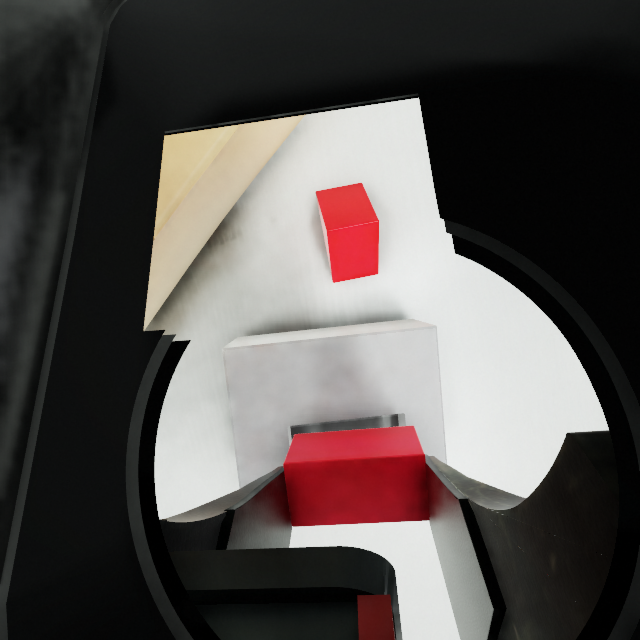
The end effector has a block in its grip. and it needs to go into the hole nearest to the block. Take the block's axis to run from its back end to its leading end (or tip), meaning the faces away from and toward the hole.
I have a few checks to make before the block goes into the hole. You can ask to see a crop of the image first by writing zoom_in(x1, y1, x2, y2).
zoom_in(220, 300, 490, 570)
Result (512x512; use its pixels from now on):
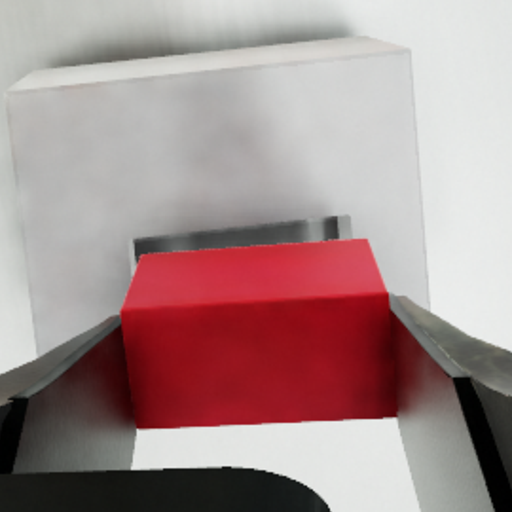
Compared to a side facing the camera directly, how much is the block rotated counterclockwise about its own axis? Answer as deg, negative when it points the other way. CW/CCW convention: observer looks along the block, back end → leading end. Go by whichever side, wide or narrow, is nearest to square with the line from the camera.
6
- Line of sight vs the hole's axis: 24°
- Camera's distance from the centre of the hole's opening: 18.2 cm
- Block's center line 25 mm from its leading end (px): (258,363)
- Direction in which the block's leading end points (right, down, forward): [0.09, -0.13, 0.99]
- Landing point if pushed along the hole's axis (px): (251,276)
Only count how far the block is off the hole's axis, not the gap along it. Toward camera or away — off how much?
1.4 mm toward the camera.
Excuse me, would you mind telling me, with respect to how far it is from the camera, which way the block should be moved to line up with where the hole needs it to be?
Farther from the camera
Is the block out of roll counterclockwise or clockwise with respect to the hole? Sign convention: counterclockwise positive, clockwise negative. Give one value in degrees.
1
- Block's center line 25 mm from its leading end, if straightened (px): (275,357)
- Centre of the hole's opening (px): (245,283)
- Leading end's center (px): (258,298)
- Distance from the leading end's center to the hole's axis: 2.4 mm
